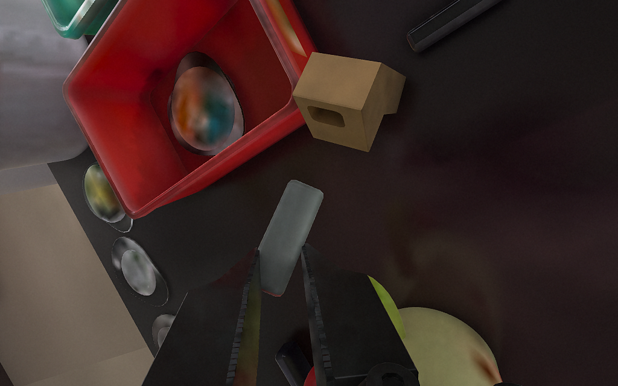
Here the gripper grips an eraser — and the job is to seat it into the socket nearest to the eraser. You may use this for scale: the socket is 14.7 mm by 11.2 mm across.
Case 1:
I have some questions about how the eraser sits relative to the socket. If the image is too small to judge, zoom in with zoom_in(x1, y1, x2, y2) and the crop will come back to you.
zoom_in(150, 0, 460, 310)
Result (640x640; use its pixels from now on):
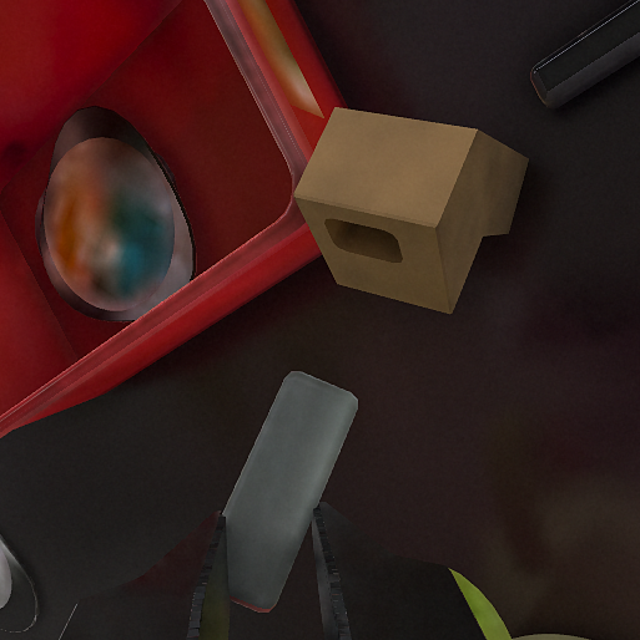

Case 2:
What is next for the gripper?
Swing the eraser's rear end 4 degrees further from the camera, pivoting on its leading end. Turn it 19 degrees anticlockwise, as seen from its rear end. Move the eraser 4 mm to the left and 8 mm further from the camera. Then guide it straight in.

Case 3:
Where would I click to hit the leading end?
[325, 386]

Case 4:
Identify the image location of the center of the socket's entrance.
[363, 241]

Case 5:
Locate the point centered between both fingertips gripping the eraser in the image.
[271, 516]

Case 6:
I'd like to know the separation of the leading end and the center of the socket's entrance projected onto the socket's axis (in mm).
30 mm

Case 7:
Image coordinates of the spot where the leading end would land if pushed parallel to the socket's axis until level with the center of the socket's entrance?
[392, 231]

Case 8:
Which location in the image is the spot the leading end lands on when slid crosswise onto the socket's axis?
[299, 385]
